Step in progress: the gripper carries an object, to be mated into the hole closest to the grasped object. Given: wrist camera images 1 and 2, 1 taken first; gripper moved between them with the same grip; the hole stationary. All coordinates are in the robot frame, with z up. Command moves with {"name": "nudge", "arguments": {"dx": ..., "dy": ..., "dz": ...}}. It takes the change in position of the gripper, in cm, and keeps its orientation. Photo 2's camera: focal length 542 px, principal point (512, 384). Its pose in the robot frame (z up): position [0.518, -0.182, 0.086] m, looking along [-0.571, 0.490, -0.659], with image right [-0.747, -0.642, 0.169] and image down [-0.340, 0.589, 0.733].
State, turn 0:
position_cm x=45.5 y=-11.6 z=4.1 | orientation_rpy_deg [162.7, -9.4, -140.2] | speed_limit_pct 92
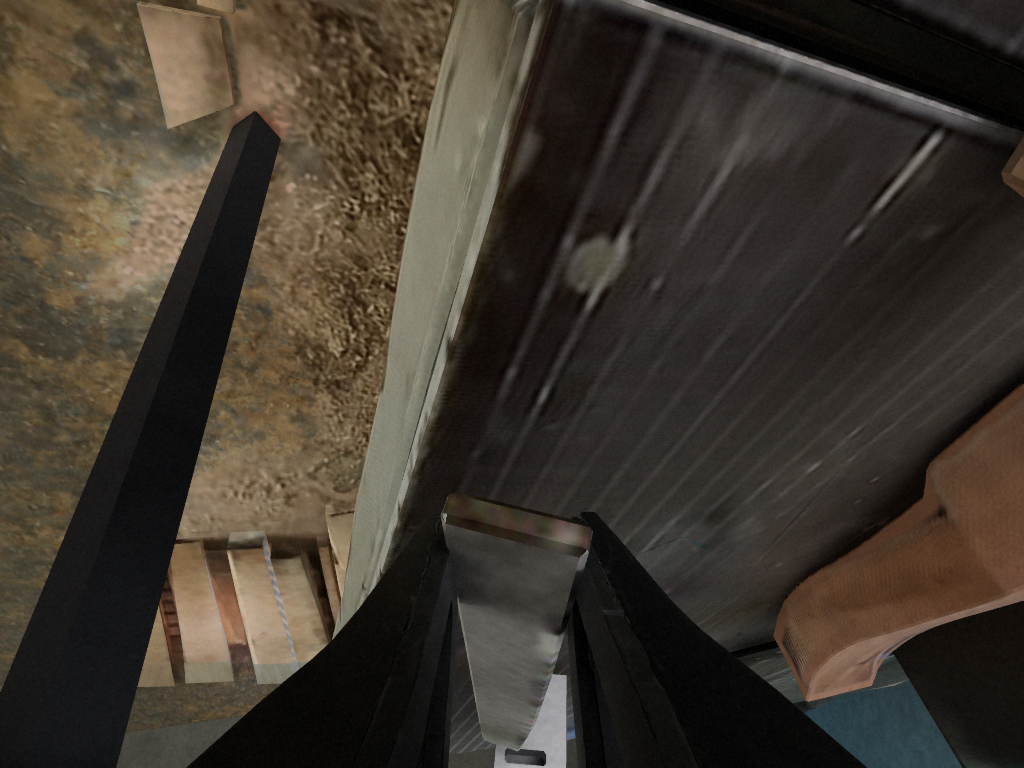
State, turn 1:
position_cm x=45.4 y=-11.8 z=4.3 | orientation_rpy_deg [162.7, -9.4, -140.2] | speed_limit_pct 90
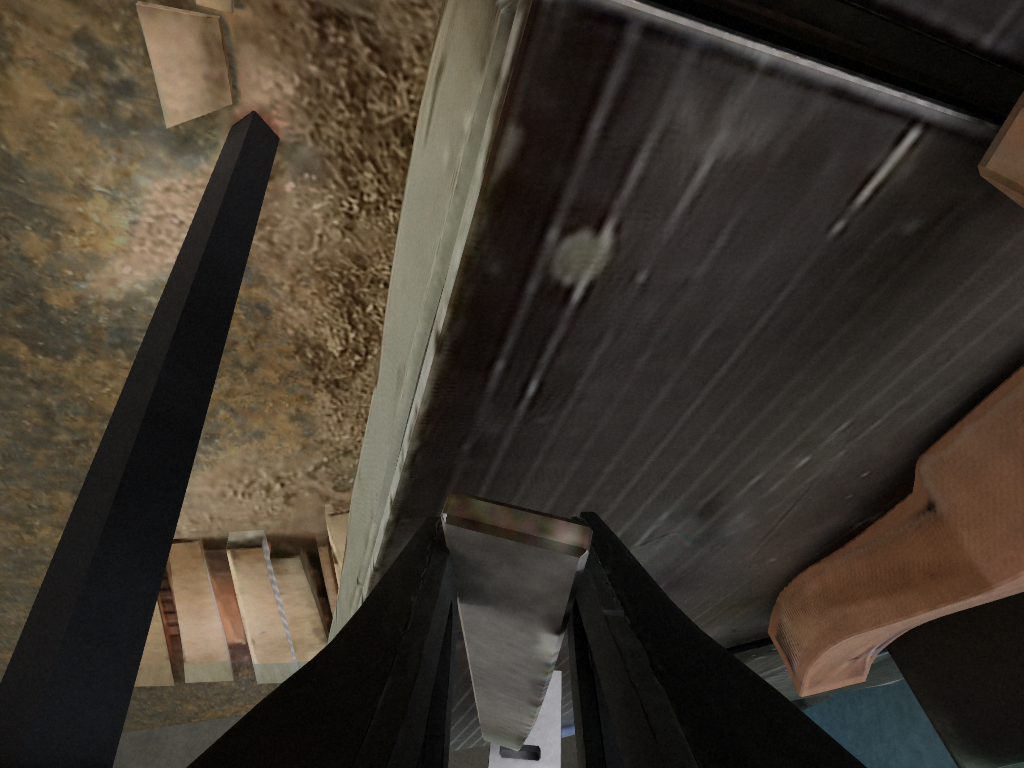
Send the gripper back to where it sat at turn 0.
{"name": "nudge", "arguments": {"dx": 0.1, "dy": 0.2, "dz": -0.2}}
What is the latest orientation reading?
[162.7, -9.4, -140.2]
